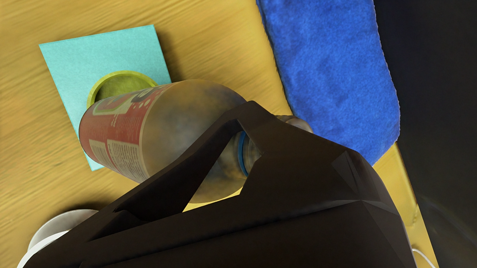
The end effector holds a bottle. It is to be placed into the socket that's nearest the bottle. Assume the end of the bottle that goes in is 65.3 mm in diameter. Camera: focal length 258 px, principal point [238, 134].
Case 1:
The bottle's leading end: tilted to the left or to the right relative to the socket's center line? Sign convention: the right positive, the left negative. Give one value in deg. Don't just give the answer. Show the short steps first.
Leading end at [119, 132]
50 mm back along its center line: [140, 134]
If it were straight, that would be at [117, 140]
The difference has a component of 23.1 px to the right
At about 1.43 px/mm, that's 23.1 / 1.43 = 16.2 mm
Its tail end leans asin(16.2 / 50) = 19° that way, so its leading end points to the left
Final answer: -19
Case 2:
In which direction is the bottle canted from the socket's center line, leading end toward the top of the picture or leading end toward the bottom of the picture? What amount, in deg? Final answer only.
3° down
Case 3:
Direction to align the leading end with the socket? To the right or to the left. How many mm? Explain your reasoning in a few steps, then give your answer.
Leading end at [119, 132], socket at [129, 108]
Gap along the axis ≈ 25.3 mm
Pushed straight in, it lands at [119, 129]
Its miss has a component of 11.0 px to the left
Scale that way ≈ 1.08 px/mm
Offset = 11.0 / 1.08 = 10.2 mm
Final answer: 10.2 mm right
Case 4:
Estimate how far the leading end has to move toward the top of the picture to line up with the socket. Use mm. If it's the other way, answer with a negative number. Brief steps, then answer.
Leading end at [119, 132], socket at [129, 108]
Gap along the axis ≈ 25.3 mm
Pushed straight in, it lands at [119, 129]
Its miss has a component of 20.3 px toward the bottom of the picture
Scale that way ≈ 0.99 px/mm
Offset = 20.3 / 0.99 = 20.5 mm
Final answer: 20.5
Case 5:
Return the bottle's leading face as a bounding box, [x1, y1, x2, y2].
[78, 96, 153, 167]
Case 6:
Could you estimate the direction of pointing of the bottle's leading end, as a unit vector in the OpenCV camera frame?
[-0.67, -0.04, 0.74]
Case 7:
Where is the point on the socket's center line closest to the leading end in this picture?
[129, 109]
